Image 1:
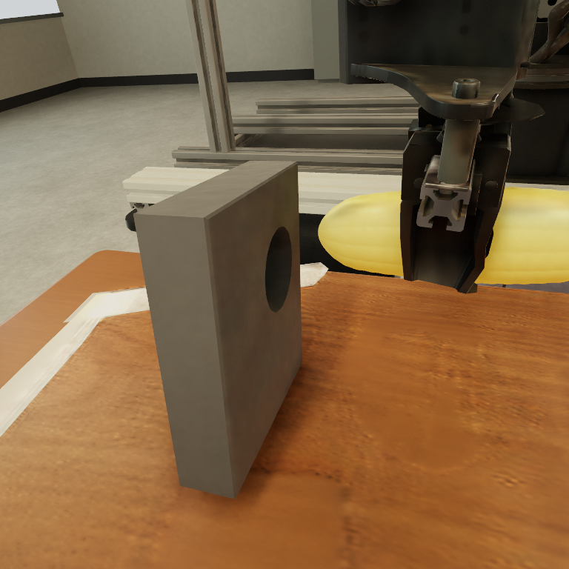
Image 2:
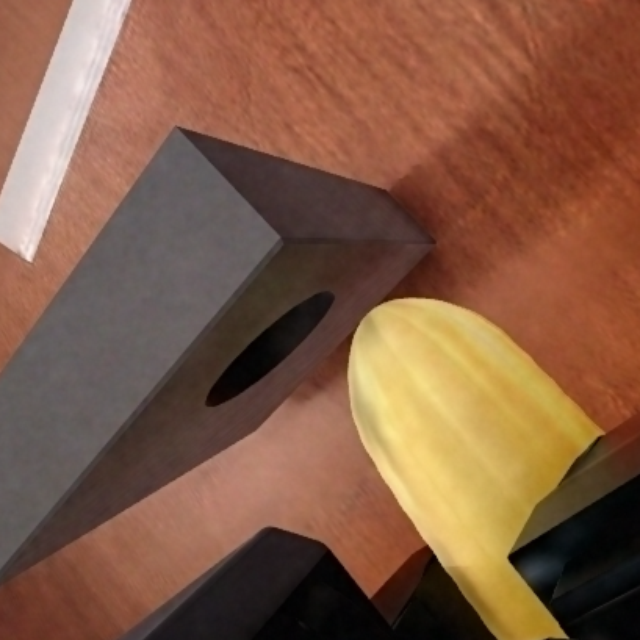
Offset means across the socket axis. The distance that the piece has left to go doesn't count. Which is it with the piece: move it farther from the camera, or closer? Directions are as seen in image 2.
Move it farther from the camera, 15 mm.

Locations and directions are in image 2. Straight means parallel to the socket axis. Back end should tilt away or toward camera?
away

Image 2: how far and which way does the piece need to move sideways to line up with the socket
16 mm left

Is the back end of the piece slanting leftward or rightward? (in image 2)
It slants leftward.

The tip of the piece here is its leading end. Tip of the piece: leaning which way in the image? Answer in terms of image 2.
Right

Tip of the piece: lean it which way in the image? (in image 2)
Left
